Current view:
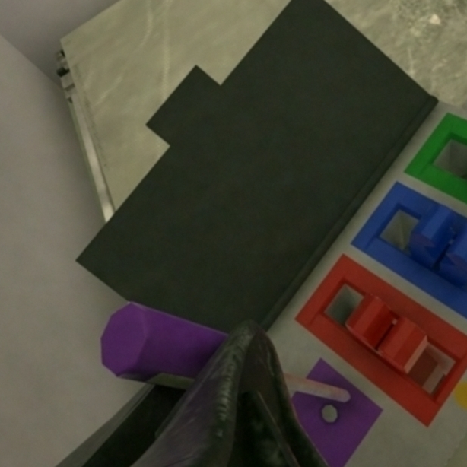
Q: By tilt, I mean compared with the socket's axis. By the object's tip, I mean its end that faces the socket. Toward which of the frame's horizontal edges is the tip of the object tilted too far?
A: Toward the bottom edge

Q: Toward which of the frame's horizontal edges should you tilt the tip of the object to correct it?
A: Toward the top edge

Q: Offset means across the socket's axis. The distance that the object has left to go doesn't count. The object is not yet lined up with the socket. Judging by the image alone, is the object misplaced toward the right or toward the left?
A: Toward the right

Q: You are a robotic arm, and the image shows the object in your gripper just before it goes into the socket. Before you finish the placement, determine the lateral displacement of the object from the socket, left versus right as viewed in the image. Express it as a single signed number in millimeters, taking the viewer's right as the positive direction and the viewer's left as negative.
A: +9.7 mm

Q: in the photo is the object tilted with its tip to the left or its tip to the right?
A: right

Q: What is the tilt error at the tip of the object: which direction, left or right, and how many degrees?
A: Right, 16°

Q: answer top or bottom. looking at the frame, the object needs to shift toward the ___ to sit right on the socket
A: bottom
